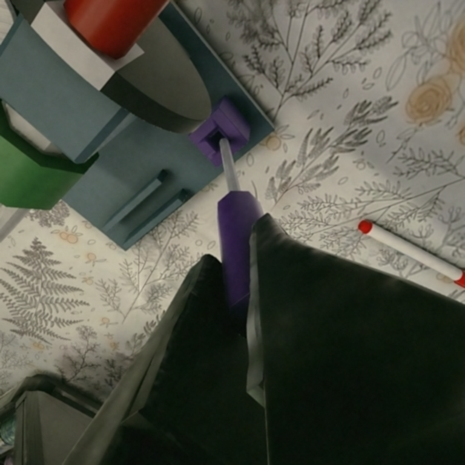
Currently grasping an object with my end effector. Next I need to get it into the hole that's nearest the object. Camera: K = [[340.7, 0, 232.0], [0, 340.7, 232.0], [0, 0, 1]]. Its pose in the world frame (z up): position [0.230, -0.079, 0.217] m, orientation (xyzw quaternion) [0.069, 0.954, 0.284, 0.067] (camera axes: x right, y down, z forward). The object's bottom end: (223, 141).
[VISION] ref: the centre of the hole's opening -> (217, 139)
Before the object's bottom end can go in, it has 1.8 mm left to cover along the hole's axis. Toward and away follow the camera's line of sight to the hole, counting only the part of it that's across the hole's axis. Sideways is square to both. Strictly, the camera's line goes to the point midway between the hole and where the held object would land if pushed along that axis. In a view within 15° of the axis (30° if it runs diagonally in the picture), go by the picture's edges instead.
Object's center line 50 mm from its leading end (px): (230, 174)
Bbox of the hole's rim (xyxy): [204, 126, 231, 152]
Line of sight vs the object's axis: 18 degrees
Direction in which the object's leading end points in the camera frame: [-0.09, -0.53, 0.84]
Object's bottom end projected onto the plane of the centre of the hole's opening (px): (224, 140)
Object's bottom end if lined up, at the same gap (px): (217, 140)
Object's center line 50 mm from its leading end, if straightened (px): (212, 176)
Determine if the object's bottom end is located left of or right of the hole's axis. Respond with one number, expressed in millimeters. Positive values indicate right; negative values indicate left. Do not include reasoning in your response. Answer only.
+3.7
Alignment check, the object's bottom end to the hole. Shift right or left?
Left
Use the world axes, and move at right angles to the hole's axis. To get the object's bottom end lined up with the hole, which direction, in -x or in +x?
+x
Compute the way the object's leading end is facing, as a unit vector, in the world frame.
[0.18, -0.01, -0.98]
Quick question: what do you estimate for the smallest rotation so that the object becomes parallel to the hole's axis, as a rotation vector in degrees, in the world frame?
[0, 10, 0]
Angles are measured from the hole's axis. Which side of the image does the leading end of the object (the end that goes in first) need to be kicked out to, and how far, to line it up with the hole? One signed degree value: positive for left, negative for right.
-9°
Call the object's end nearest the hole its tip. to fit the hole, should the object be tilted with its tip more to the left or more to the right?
right
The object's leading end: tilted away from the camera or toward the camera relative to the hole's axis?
Away
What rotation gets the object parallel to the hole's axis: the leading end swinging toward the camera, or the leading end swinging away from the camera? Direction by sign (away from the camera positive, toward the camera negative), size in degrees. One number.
-5
